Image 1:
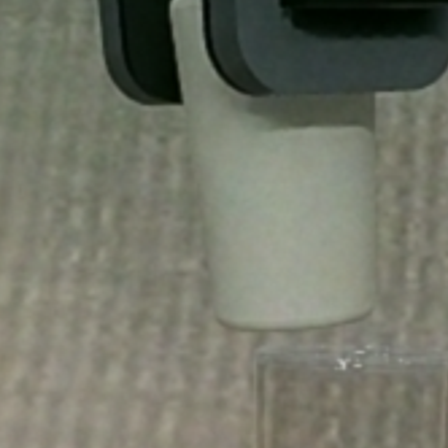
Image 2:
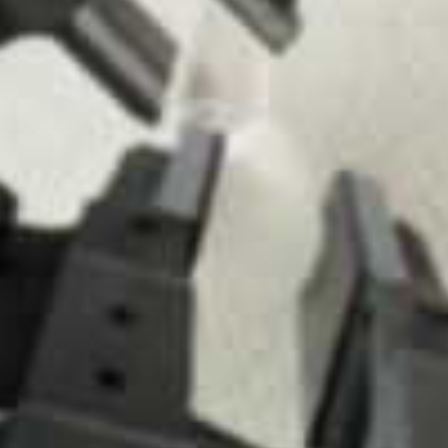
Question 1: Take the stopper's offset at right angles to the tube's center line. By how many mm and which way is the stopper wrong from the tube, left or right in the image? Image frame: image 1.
6.2 mm left
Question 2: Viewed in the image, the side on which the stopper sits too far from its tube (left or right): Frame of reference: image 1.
Left
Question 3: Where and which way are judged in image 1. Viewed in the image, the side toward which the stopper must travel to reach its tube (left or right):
Right
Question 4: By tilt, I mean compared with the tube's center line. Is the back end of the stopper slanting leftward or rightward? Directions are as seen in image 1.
It slants leftward.
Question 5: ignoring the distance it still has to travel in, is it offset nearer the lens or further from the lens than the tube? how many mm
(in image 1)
further from the lens, 6.9 mm
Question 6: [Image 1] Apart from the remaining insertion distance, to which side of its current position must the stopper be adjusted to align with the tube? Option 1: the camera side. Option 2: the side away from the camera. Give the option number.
1
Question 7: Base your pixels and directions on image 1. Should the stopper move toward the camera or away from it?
toward
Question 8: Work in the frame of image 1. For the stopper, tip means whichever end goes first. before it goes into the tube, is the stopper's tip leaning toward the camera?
no
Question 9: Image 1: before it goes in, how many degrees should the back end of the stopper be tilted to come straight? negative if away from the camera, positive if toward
-5.1°
